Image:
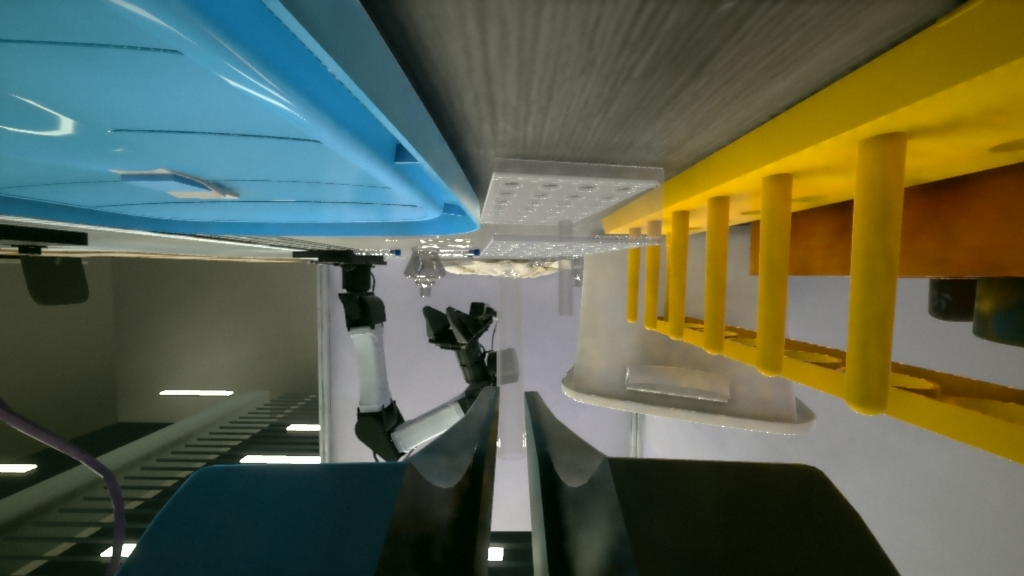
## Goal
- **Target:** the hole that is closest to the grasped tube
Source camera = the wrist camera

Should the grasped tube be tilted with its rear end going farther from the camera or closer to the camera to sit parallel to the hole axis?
Farther
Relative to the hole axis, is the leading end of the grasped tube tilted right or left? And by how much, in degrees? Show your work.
Leading end at [510, 269]
50 mm back along its center line: [511, 384]
If it were straight, that would be at [509, 378]
The difference has a component of 1.5 px right
At about 2.26 px/mm, that's 1.5 / 2.26 = 0.7 mm
Its rear end leans asin(0.7 / 50) = 1° that way, so its leading end points left
Answer: Left, 1 degree
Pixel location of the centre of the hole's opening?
[510, 244]
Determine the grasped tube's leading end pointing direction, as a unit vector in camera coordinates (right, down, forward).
[-0.01, -0.98, 0.18]
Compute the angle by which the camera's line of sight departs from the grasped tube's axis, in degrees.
76 degrees
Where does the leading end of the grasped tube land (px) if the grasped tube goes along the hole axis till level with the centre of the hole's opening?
[510, 242]
